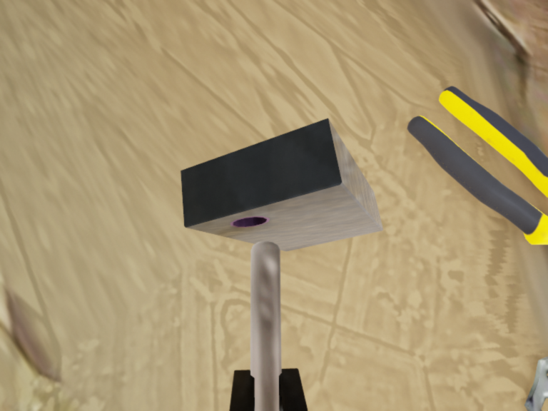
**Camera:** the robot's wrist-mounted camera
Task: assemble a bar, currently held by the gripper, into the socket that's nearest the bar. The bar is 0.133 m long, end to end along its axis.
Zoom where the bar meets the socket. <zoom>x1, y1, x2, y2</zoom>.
<zoom>180, 200, 330, 350</zoom>
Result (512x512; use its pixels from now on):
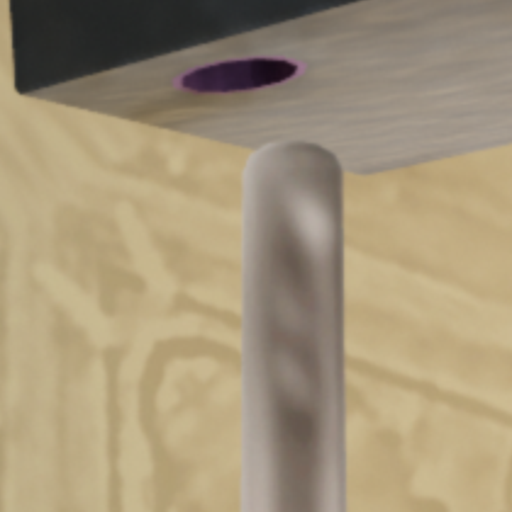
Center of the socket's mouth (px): (239, 76)
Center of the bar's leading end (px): (291, 140)
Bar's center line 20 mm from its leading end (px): (293, 309)
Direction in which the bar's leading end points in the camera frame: [-0.02, -0.98, 0.19]
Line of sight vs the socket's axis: 75°
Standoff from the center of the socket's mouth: 8 mm
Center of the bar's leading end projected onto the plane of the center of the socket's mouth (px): (282, 74)

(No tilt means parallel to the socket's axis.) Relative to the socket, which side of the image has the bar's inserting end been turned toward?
Right

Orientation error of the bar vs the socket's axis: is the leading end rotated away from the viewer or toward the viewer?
Toward

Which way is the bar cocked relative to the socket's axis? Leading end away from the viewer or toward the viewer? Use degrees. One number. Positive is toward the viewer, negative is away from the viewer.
7
